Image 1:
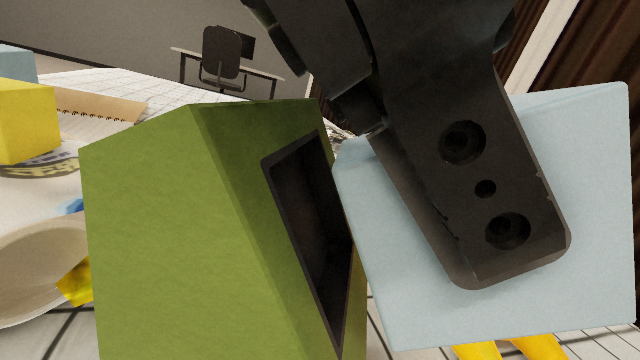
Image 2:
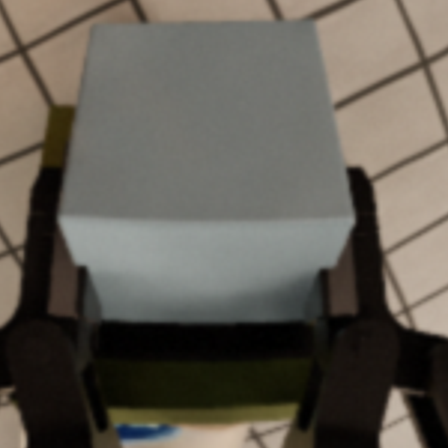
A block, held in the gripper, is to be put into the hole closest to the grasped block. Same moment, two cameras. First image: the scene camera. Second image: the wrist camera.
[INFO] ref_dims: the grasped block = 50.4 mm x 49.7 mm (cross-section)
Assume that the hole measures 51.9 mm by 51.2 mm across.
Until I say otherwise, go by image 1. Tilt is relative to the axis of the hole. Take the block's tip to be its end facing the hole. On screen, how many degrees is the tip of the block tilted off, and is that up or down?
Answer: 3°, down

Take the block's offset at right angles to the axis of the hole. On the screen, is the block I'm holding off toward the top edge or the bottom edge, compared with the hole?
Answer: bottom

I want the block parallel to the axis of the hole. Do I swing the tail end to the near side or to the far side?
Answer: Near side

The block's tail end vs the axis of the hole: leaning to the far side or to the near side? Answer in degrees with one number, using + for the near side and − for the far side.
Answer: -4

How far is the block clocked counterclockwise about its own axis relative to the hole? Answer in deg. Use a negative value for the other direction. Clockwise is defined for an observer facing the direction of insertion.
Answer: -2

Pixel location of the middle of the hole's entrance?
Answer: (326, 219)

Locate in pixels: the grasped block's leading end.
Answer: (360, 223)

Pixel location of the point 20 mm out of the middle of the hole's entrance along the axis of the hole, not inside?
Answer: (387, 207)

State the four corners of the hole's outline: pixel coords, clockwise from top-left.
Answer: (268, 169), (317, 133), (352, 242), (339, 352)

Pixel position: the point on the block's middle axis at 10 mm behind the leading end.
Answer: (391, 215)

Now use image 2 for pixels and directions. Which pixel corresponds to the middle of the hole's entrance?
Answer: (197, 262)

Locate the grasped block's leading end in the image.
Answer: (202, 232)

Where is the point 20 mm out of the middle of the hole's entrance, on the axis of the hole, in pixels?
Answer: (204, 226)

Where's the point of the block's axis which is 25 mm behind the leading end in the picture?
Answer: (203, 181)

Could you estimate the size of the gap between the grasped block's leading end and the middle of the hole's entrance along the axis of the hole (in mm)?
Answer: 10.6

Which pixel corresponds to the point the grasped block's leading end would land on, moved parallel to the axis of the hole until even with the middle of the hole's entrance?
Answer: (199, 250)

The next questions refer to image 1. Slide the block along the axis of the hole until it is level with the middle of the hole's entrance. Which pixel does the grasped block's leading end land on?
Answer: (329, 229)
